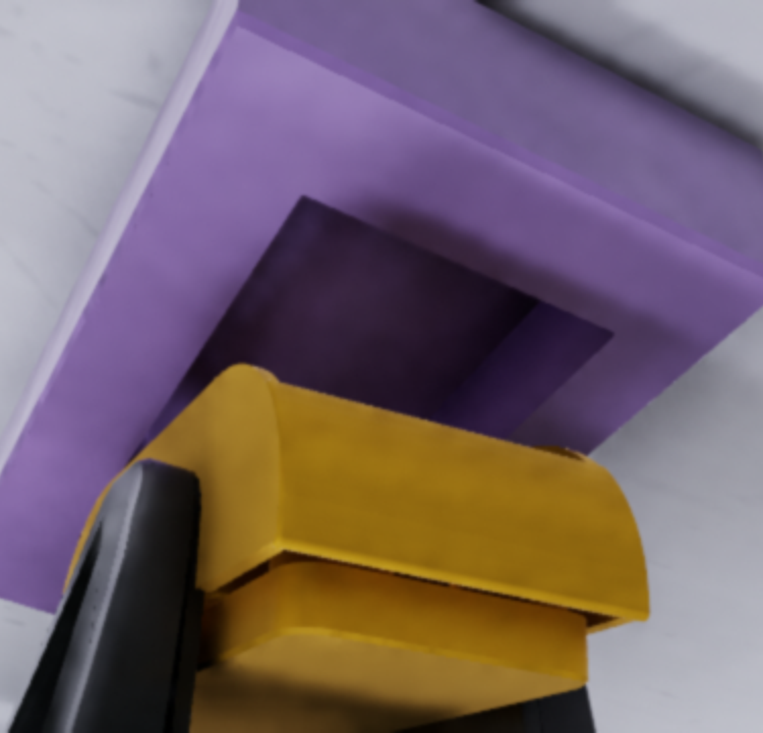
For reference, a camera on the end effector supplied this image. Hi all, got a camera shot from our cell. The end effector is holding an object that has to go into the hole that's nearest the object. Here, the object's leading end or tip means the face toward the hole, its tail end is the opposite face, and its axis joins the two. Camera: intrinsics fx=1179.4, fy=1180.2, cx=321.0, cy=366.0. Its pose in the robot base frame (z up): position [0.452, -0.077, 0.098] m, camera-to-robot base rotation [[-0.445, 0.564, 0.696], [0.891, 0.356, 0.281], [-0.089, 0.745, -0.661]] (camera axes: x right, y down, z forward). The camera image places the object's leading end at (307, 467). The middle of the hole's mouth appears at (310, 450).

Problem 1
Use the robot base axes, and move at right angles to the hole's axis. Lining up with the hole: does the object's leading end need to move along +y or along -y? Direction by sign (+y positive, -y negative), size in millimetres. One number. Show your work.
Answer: Move right ≈ 0.1 mm, along [-0.37, 0.93, 0.00]
Move to the far side ≈ 7.0 mm, along [0.93, 0.37, 0.00]
y: 0.1 × 0.93 + 7.0 × 0.37 = 2.7 mm
Answer: 2.7
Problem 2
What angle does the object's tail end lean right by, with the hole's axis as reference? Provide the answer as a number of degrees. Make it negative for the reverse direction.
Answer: 3
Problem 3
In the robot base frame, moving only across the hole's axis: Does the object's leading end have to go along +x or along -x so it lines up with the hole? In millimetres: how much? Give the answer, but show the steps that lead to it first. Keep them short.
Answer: Move right ≈ 0.1 mm, along [-0.37, 0.93, 0.00]
Move to the far side ≈ 7.0 mm, along [0.93, 0.37, 0.00]
x: 0.1 × -0.37 + 7.0 × 0.93 = 6.5 mm
Answer: 6.5 mm +x
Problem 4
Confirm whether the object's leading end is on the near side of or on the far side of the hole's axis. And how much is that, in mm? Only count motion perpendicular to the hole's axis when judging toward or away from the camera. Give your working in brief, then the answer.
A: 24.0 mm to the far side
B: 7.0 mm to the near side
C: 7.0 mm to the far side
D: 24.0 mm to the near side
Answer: Leading end at (307, 467), hole at (310, 450)
Gap along the axis ≈ 7.5 mm
Pushed straight in, it lands at (313, 410)
Its miss has a component of 40.4 px to the near side
Scale that way ≈ 5.75 px/mm
Offset = 40.4 / 5.75 = 7.0 mm
Answer: B
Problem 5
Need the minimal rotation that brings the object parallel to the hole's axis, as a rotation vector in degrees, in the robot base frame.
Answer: [8, -13, 0]
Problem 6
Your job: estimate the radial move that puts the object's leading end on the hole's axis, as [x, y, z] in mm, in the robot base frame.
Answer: [6.5, 2.7, 0.0]
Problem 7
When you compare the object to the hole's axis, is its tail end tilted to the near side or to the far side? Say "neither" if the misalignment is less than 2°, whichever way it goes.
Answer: Far side
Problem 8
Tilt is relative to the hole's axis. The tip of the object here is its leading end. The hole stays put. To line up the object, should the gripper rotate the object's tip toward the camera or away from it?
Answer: Rotate the tip 16° away from the camera.
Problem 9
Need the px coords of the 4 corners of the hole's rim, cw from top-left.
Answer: (302, 194), (616, 333), (315, 618), (77, 539)
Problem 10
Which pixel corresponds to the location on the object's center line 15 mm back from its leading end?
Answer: (296, 613)
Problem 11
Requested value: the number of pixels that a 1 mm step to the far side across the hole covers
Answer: 5.5
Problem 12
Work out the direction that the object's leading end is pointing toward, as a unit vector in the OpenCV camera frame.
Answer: [0.06, -0.90, 0.43]
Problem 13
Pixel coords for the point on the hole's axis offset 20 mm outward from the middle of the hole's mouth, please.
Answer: (290, 610)
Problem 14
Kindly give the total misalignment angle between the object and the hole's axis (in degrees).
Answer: 16
